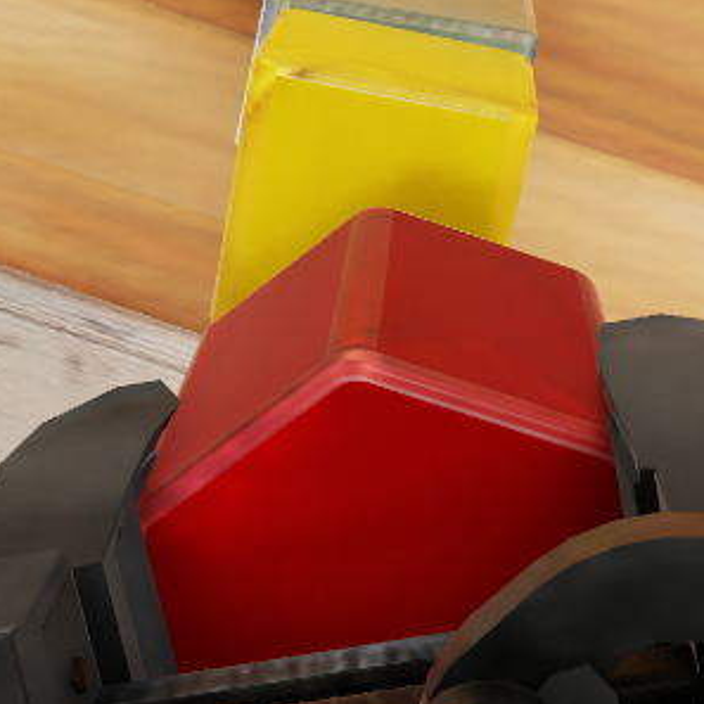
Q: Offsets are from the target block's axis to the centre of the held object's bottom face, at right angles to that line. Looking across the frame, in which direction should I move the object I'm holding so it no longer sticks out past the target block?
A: To the left.
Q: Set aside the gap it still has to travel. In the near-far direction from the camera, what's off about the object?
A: It's too far from the camera.
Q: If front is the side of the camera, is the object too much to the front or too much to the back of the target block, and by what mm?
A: Too much to the back, 12.1 mm.
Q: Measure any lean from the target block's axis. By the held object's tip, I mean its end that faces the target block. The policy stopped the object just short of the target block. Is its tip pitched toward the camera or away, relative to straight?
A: Its tip is pitched away from the camera.
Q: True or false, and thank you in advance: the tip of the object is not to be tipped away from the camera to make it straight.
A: True
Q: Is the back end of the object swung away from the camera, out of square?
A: No
